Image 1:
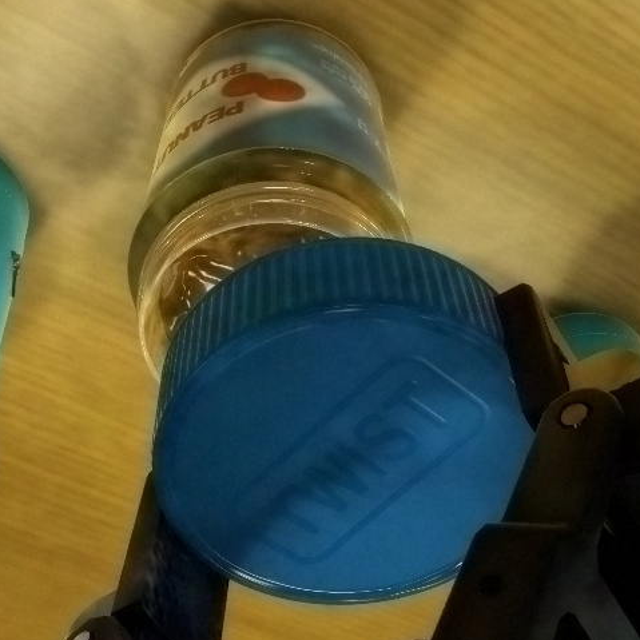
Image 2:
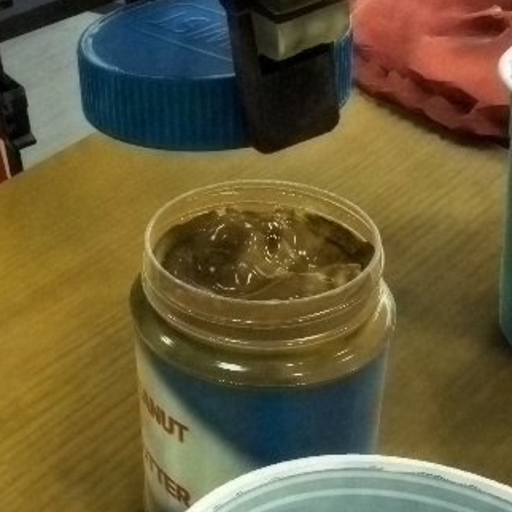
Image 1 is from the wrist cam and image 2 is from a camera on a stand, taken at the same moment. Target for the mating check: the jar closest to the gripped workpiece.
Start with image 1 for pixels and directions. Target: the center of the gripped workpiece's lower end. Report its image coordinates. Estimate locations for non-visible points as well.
(347, 394)
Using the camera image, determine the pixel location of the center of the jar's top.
(273, 332)
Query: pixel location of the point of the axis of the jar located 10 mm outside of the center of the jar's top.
(273, 360)
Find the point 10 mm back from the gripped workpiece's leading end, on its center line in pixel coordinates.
(351, 431)
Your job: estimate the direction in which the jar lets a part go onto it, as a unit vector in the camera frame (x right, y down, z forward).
[-0.06, -0.46, 0.89]
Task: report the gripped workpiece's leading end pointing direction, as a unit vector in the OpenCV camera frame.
[-0.06, -0.44, 0.90]
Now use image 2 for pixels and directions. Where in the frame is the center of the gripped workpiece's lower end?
(210, 92)
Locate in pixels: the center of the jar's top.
(257, 234)
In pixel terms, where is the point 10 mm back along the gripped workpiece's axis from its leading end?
(209, 59)
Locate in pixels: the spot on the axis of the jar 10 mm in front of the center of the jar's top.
(258, 205)
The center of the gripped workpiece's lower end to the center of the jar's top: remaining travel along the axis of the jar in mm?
38 mm
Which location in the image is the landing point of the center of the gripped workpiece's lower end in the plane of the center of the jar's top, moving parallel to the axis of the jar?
(211, 205)
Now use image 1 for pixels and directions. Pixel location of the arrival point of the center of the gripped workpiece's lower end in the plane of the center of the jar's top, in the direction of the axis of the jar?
(336, 281)
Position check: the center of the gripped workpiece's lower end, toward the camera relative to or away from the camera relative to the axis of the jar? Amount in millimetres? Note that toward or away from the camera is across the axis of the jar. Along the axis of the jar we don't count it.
14 mm toward
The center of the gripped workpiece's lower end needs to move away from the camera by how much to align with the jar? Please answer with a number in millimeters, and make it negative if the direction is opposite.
14
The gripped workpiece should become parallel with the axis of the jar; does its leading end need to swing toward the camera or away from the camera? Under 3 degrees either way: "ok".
ok
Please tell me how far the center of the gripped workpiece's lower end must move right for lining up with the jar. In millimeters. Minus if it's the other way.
-15
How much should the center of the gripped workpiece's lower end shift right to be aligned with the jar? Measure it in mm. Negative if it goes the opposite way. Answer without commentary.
-15
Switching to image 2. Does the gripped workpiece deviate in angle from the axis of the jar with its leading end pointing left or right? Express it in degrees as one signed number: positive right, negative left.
1
